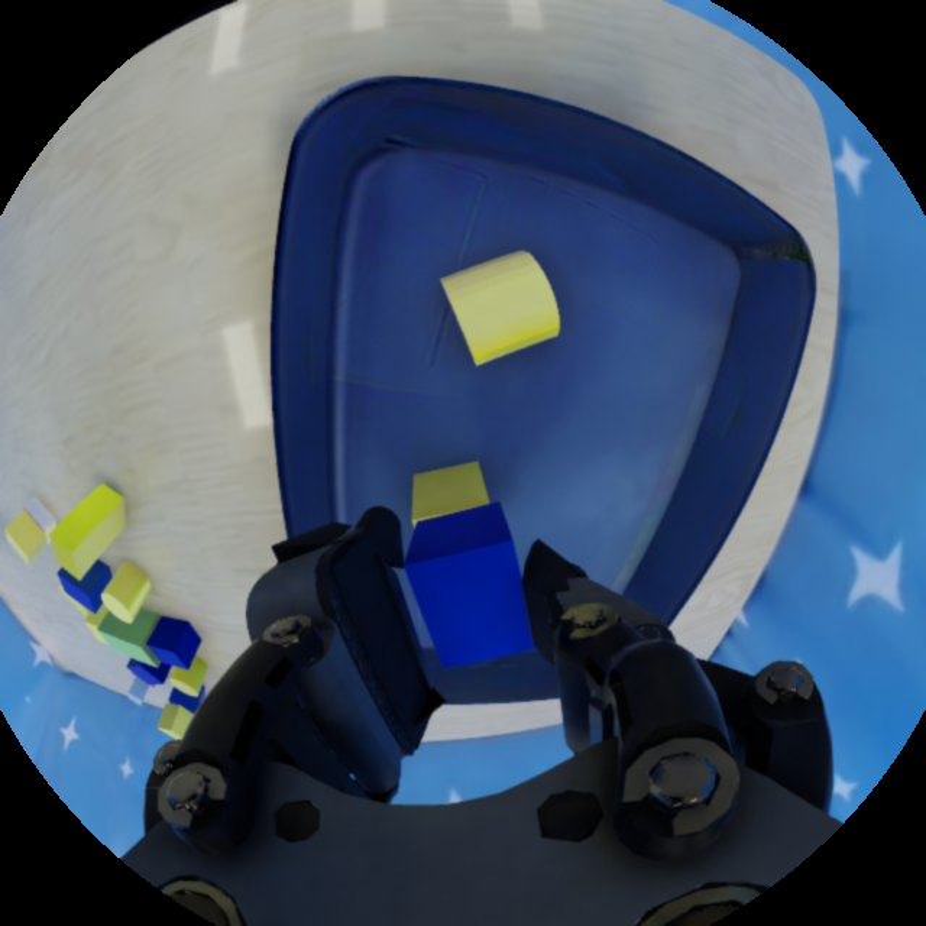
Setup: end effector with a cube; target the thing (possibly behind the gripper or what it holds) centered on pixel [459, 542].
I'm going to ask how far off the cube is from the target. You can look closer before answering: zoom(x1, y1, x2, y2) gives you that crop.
zoom(310, 440, 570, 700)
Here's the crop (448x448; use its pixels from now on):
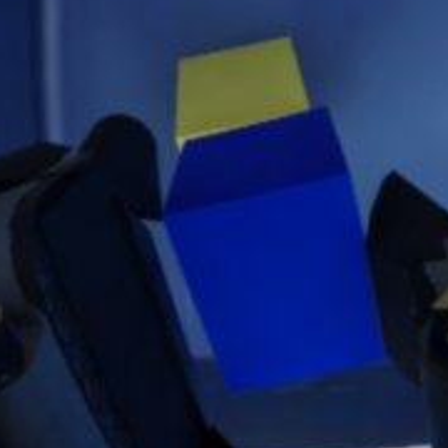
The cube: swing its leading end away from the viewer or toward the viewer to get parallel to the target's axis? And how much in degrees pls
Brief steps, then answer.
Leading end at [278, 206]
30 mm back along its center line: [284, 296]
If it were straight, that would be at [297, 332]
The difference has a component of 31.6 px toward the viewer
At about 3.75 px/mm, that's 31.6 / 3.75 = 8.4 mm
Its back end leans asin(8.4 / 30) = 16° that way, so its leading end points away from the viewer
So: Toward, 16°
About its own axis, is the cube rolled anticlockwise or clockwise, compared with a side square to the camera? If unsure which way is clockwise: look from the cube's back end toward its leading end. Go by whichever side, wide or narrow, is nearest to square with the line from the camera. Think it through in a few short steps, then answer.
Across its leading end, its midline runs from [210, 221] to [346, 189]
Square to the camera, that would run from [208, 210] to [348, 200]
So it's rolled about 10° anticlockwise
So: Anticlockwise
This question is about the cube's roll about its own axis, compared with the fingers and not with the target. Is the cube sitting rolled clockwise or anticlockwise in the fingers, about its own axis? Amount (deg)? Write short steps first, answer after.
Across its leading end, its midline runs from [210, 221] to [346, 189]
Square in the fingers, that would run from [210, 220] to [347, 190]
So it's rolled about 1° anticlockwise
So: Anticlockwise, 1°
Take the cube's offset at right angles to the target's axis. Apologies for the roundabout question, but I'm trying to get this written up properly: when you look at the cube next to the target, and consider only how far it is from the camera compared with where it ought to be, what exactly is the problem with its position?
It's too close to the camera
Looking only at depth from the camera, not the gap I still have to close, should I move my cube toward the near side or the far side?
Toward the far side.
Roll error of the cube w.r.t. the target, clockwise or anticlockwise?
Anticlockwise
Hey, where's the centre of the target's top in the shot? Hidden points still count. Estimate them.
[257, 177]
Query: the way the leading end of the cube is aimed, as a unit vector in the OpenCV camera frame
[-0.01, -0.20, 0.98]
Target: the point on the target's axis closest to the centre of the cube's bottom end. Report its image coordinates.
[261, 217]
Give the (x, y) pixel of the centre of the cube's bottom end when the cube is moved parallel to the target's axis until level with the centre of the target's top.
[272, 166]
